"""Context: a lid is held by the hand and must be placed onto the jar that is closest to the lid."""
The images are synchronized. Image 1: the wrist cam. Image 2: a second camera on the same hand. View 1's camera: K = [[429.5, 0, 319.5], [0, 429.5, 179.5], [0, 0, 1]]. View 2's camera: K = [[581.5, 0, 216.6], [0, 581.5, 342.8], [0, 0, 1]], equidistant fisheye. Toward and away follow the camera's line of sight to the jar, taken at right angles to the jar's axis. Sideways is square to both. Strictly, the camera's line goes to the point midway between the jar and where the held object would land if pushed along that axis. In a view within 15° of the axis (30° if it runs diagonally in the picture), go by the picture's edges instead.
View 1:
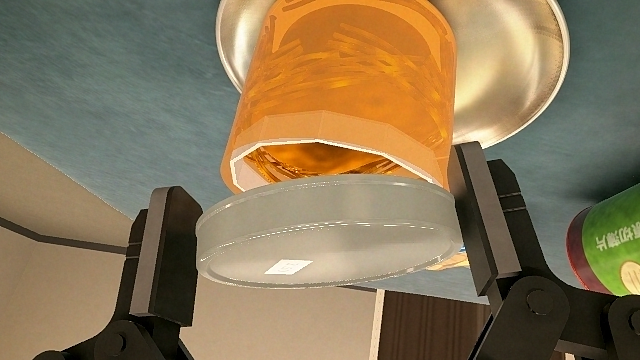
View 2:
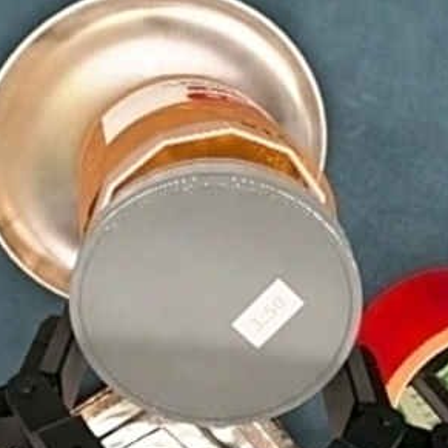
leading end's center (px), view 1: (327, 226)
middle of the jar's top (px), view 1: (332, 194)
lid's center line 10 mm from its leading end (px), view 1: (329, 255)
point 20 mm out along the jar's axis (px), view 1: (322, 246)
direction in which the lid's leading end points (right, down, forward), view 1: [-0.08, -0.91, 0.40]
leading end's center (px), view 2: (215, 294)
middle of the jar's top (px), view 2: (213, 246)
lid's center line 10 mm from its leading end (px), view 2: (215, 311)
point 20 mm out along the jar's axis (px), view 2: (229, 280)
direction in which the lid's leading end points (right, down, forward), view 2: [0.01, -0.56, 0.83]
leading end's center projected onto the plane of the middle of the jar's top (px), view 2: (204, 269)
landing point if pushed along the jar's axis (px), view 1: (334, 185)

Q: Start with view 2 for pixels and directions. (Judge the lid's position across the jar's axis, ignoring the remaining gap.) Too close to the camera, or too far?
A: Too far.

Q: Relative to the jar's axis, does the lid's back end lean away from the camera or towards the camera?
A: towards

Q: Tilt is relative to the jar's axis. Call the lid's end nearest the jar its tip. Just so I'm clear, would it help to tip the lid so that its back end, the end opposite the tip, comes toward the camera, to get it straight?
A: No

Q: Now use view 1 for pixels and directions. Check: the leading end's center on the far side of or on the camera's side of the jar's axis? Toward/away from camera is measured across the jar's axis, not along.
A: camera's side

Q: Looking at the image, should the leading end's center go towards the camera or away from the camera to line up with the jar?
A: away
